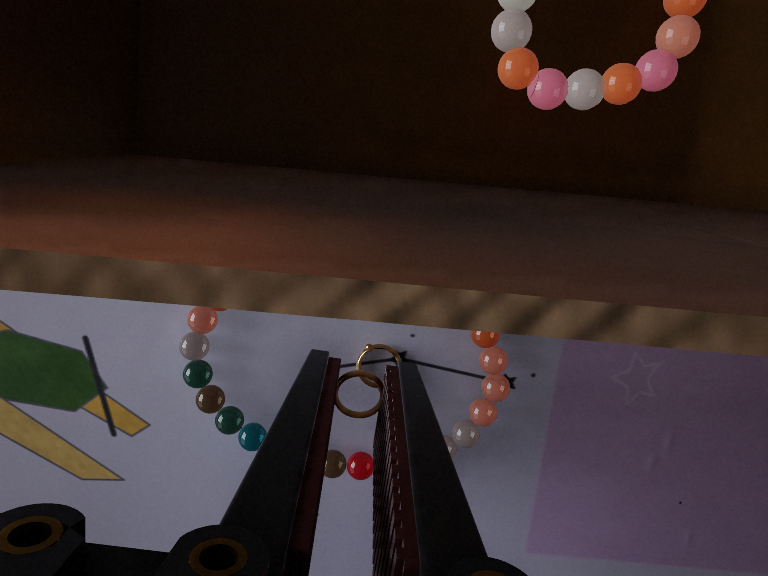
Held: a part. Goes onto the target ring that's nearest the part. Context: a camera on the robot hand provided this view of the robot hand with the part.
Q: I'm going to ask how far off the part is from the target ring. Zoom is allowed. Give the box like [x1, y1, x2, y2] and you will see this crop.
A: [290, 320, 420, 450]
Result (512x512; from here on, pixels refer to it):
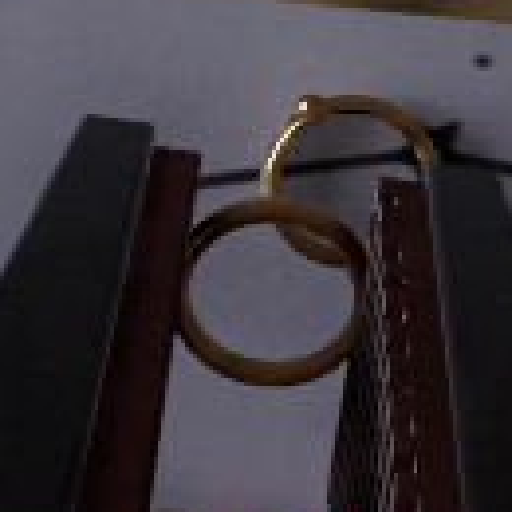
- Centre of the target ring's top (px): (348, 182)
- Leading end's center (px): (278, 282)
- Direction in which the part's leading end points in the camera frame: [0.00, -0.33, 0.94]
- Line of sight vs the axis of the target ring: 20°
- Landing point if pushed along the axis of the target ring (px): (285, 180)
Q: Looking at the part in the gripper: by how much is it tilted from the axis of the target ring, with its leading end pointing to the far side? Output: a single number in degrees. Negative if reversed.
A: -7
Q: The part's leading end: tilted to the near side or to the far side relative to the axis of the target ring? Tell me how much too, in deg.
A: Near side, 7°
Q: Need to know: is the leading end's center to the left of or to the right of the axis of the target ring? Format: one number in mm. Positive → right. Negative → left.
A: -4.4
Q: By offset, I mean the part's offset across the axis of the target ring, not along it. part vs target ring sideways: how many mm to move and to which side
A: 4.4 mm, right
